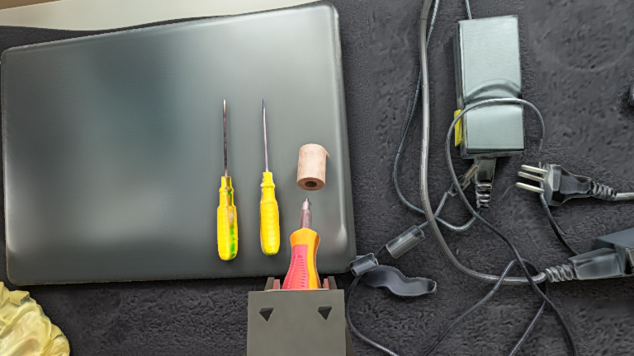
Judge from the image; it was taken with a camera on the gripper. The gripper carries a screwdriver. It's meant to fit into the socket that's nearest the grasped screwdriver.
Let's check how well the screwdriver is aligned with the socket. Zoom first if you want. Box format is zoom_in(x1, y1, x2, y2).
zoom_in(260, 160, 360, 260)
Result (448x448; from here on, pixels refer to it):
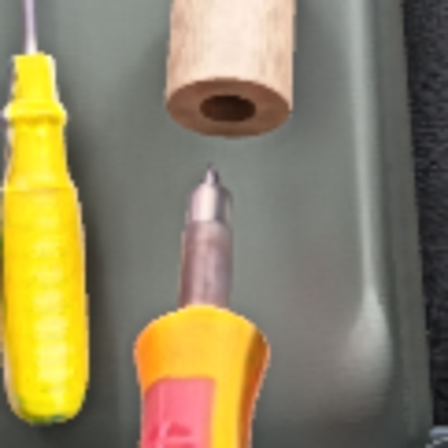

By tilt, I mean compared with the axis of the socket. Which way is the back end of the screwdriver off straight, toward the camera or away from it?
Toward the camera, by 18°.

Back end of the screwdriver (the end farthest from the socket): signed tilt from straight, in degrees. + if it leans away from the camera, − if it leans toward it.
-18°

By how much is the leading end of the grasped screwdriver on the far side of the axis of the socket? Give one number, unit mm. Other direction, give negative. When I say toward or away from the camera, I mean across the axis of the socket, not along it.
5.4

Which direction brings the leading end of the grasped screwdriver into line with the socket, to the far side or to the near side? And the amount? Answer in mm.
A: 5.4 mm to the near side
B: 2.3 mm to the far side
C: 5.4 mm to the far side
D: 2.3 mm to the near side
A

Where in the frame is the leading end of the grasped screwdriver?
(212, 164)

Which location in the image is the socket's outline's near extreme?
(229, 94)

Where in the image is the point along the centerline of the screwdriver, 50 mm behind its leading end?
(199, 412)

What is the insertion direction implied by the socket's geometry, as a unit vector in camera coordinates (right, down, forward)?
[0.03, -0.86, 0.50]

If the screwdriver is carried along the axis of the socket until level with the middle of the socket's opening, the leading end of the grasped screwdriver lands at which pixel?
(214, 123)
